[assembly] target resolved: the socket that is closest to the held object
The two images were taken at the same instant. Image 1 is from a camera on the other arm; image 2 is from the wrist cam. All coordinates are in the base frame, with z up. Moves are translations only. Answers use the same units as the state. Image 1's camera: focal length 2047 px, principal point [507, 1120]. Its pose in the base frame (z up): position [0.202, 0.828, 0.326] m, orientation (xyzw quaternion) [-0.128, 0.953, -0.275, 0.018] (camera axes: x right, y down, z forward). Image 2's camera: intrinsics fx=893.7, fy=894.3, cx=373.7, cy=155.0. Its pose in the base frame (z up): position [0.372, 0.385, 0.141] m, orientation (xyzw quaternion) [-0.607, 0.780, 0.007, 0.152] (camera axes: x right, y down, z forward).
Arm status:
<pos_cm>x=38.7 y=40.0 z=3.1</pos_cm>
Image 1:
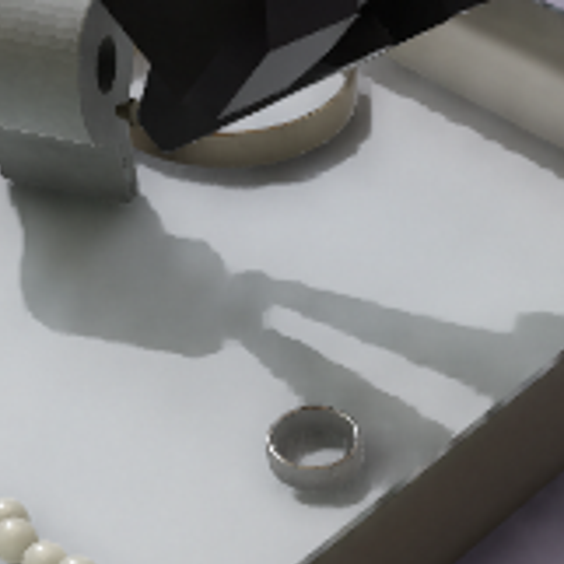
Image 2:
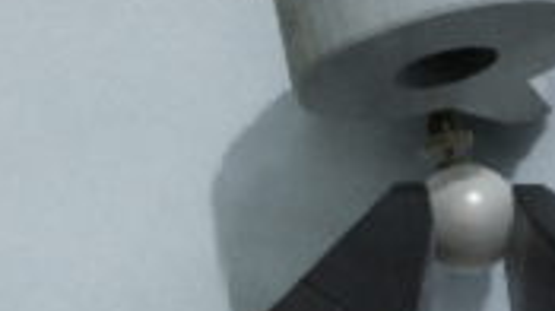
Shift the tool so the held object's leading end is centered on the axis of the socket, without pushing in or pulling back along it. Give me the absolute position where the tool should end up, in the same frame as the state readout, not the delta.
x=38.7 y=39.7 z=4.0
